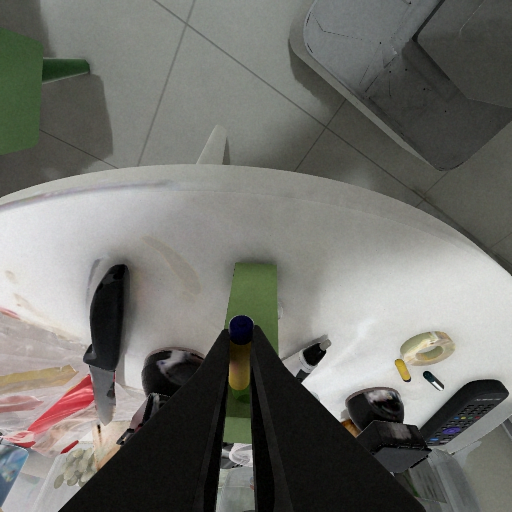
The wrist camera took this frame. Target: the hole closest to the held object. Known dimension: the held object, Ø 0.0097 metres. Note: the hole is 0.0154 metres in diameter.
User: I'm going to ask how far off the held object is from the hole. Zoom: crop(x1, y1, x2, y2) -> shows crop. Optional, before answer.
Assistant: crop(190, 330, 290, 430)
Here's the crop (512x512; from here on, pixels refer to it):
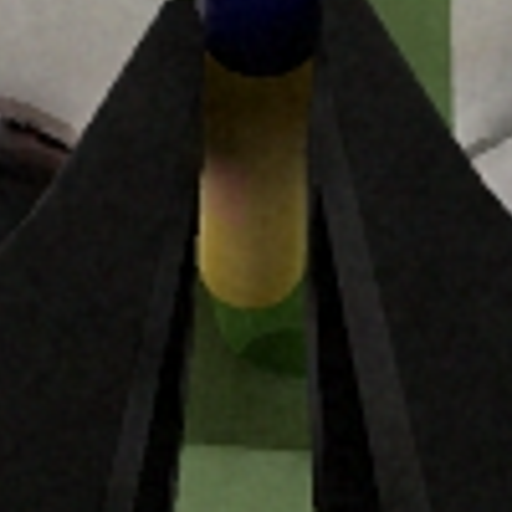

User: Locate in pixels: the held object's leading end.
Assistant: (251, 260)

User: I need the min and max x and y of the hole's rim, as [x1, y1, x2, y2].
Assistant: [212, 211, 377, 378]

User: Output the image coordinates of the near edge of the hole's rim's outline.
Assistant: (294, 378)

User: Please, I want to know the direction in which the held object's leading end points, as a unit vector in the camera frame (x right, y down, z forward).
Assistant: [-0.06, 0.81, 0.58]

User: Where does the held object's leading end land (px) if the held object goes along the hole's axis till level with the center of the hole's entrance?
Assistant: (251, 281)

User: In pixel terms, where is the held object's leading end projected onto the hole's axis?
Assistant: (296, 269)

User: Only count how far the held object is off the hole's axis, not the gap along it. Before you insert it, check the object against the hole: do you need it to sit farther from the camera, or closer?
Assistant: Closer

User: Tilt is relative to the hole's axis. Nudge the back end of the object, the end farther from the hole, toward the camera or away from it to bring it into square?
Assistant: Toward the camera
